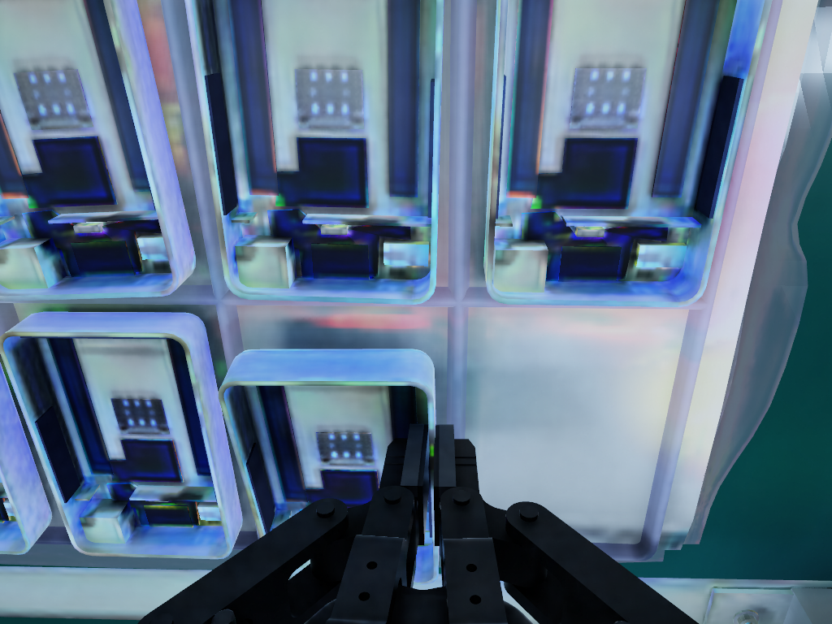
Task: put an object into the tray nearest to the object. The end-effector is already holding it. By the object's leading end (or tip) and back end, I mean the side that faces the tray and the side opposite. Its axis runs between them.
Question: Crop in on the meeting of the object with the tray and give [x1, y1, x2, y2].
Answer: [80, 214, 490, 624]
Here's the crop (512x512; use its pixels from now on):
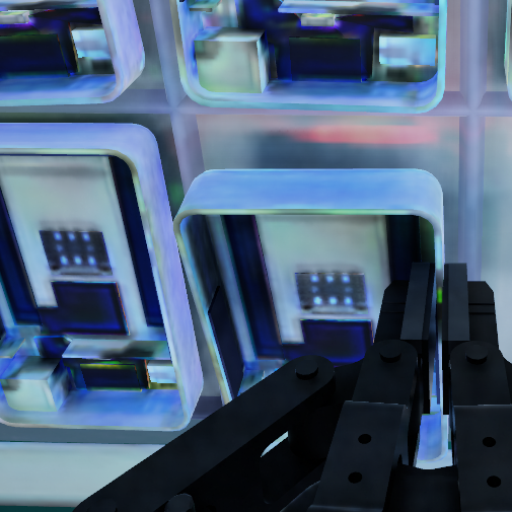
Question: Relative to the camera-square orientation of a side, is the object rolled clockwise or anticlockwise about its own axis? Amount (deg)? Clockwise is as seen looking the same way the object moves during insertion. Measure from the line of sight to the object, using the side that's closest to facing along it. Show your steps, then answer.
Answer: Across its leading end, its midline runs from [228, 302] to [443, 304]
Square to the camera, that would run from [226, 285] to [441, 321]
So it's rolled about 13° anticlockwise
=> 13° anticlockwise
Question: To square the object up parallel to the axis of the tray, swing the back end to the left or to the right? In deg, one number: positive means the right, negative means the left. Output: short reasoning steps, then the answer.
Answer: Leading end at [335, 303]
10 mm back along its center line: [330, 329]
If it were straight, that would be at [330, 326]
The difference has a component of 1.1 px to the right
At about 3.4 px/mm, that's 1.1 / 3.4 = 0.3 mm
Its back end leans asin(0.3 / 10) = 2° that way, so its leading end points to the left
=> -2
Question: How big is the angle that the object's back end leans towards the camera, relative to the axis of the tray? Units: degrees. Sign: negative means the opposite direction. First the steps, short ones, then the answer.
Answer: Leading end at [335, 303]
10 mm back along its center line: [330, 329]
If it were straight, that would be at [330, 326]
The difference has a component of 3.4 px further from the camera
At about 2.61 px/mm, that's 3.4 / 2.61 = 1.3 mm
Its back end leans asin(1.3 / 10) = 7° that way, so its leading end points nearer to the camera
=> -7
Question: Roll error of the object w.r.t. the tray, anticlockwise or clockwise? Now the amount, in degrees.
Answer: 1° anticlockwise
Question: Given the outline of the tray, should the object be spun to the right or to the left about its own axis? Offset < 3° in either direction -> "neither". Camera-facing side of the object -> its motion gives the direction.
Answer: neither
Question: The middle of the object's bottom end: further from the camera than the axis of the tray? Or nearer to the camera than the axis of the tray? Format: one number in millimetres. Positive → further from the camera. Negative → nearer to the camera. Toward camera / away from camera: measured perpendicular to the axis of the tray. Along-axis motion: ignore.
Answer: +0.3
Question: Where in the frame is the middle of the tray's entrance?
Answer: [335, 284]
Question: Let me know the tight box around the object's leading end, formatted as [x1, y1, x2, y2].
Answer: [193, 165, 446, 411]
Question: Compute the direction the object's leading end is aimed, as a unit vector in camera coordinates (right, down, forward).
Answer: [0.05, -0.56, 0.83]
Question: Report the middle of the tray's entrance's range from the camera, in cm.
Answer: 24.2 cm
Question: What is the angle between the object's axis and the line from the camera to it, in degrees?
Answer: 48
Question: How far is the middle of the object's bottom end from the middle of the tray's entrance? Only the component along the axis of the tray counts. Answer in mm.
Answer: 8.6 mm
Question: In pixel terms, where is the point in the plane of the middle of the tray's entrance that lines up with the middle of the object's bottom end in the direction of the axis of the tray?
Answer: [339, 285]
